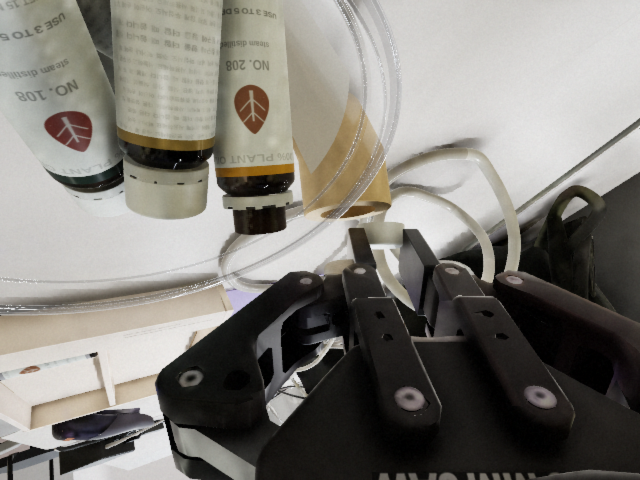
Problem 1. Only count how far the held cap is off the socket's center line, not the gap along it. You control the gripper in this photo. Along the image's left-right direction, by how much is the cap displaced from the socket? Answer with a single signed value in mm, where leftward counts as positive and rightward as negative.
-14 mm

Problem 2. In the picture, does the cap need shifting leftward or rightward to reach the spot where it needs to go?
It needs shifting leftward.

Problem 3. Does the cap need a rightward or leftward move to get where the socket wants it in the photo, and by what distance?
Leftward, 14 mm

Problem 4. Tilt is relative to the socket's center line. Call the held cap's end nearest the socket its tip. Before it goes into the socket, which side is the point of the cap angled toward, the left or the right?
It's angled toward the right.

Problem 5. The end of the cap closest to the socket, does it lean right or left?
It leans right.

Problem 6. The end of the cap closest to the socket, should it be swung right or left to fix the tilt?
It should be swung left.
